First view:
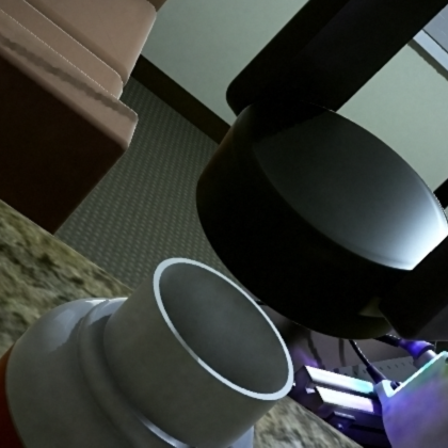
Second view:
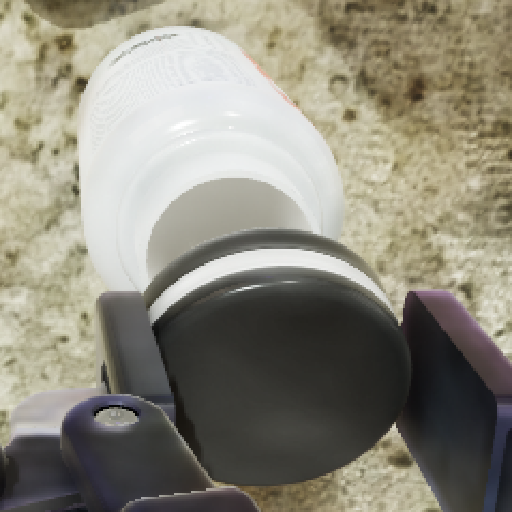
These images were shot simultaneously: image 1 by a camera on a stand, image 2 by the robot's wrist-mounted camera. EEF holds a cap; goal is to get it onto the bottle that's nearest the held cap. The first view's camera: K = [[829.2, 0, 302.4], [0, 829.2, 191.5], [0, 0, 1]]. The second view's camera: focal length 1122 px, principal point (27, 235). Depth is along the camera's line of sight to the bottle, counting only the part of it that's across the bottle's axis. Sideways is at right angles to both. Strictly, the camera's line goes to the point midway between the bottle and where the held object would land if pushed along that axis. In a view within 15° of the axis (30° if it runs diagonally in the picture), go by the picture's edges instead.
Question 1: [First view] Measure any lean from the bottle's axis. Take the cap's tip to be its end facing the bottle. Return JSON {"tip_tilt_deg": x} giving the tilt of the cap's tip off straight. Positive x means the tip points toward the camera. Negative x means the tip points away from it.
{"tip_tilt_deg": -13.9}
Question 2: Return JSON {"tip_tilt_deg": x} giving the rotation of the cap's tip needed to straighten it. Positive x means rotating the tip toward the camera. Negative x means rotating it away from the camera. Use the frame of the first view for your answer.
{"tip_tilt_deg": 13.9}
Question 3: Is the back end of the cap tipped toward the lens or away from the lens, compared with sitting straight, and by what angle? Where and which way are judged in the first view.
Toward the lens, 13.9°
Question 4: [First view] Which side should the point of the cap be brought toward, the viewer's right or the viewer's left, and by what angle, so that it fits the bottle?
The viewer's left, 5.9°
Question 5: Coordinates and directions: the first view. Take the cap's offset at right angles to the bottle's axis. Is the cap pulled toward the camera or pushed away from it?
pulled
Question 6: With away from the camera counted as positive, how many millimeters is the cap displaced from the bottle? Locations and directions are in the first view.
-4.2 mm
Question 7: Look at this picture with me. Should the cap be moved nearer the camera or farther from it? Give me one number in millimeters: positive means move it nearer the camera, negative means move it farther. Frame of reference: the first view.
-4.2 mm
